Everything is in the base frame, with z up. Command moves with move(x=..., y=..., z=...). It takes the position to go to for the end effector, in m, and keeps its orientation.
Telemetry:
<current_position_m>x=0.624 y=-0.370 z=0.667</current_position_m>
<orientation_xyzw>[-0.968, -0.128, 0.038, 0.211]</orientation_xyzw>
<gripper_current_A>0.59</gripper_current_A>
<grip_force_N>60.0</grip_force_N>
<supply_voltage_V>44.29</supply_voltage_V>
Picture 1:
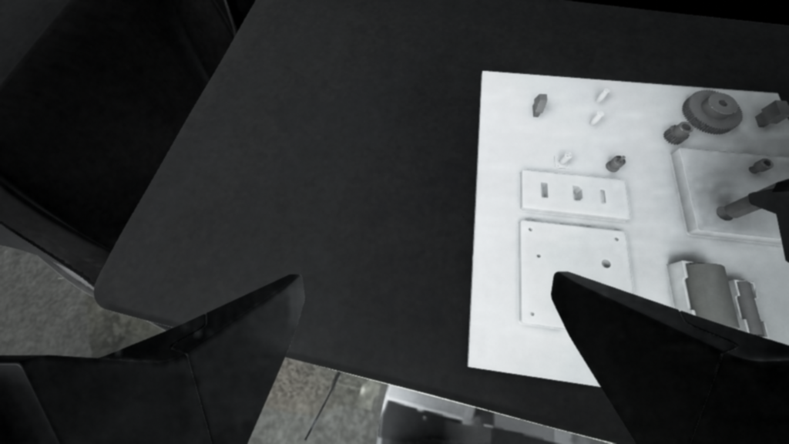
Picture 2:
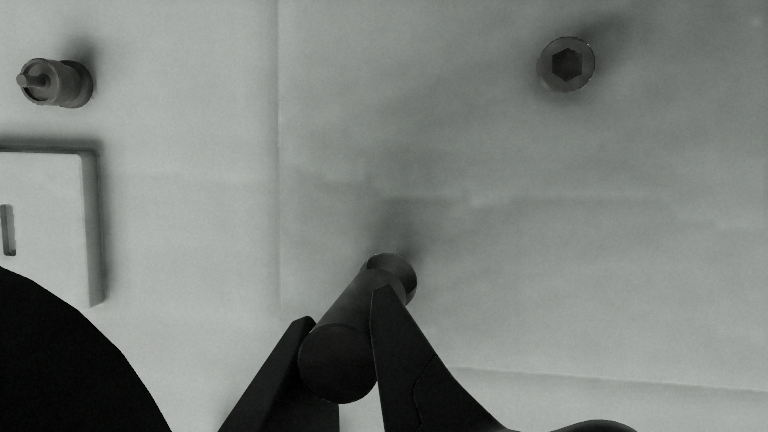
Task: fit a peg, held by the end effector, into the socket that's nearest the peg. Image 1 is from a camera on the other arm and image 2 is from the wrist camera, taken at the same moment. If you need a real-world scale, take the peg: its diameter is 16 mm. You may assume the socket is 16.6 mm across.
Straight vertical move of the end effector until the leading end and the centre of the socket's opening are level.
move(x=0.624, y=-0.370, z=0.658)
